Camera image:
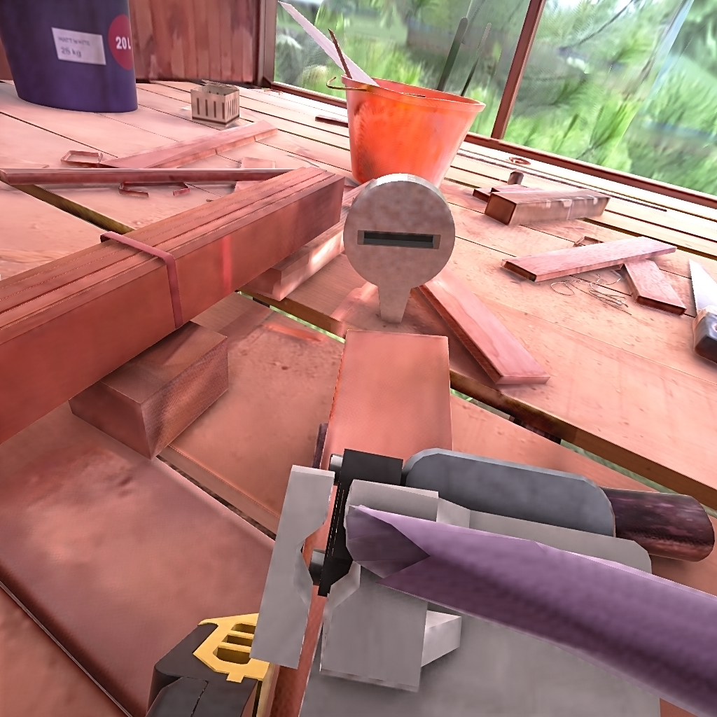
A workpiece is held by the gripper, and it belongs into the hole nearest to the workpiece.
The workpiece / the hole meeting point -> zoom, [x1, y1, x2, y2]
[160, 130, 540, 510]
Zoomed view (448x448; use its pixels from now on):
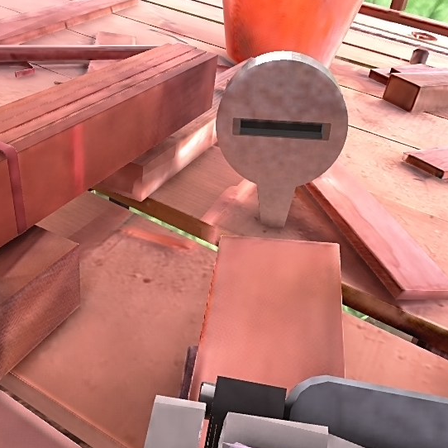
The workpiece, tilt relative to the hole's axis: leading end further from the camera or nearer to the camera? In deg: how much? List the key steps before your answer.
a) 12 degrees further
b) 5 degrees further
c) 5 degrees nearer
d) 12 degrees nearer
Leading end at (278, 245)
50 mm back along its center line: (276, 306)
If it were straight, that would be at (277, 299)
The difference has a component of 6.7 px further from the camera
At about 1.54 px/mm, that's 6.7 / 1.54 = 4.4 mm
Its rear end leans asin(4.4 / 50) = 5° that way, so its leading end points nearer to the camera
Final answer: c
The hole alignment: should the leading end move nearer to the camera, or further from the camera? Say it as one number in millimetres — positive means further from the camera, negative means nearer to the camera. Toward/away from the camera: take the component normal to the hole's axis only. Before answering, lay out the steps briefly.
Leading end at (278, 245), hole at (281, 129)
Gap along the axis ≈ 162.6 mm
Pushed straight in, it lands at (280, 140)
Its miss has a component of 11.6 px further from the camera
Scale that way ≈ 1.16 px/mm
Offset = 11.6 / 1.16 = 10.0 mm
Final answer: -10.0
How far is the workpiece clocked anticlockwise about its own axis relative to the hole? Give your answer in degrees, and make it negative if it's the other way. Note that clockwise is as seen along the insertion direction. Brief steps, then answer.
Across its leading end, its midline runs from (220, 241) to (337, 250)
Matched to the hole, that would run from (220, 241) to (338, 250)
So it's rolled about 0°
Final answer: 0
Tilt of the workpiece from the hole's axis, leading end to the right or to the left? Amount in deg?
1 degree right
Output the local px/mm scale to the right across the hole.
1.2
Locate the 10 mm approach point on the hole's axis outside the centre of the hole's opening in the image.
(281, 133)
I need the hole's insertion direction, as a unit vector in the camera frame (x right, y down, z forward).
[0.08, -0.58, 0.81]
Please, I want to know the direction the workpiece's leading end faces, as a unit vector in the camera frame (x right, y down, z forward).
[0.10, -0.65, 0.75]
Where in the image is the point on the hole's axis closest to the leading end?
(279, 230)
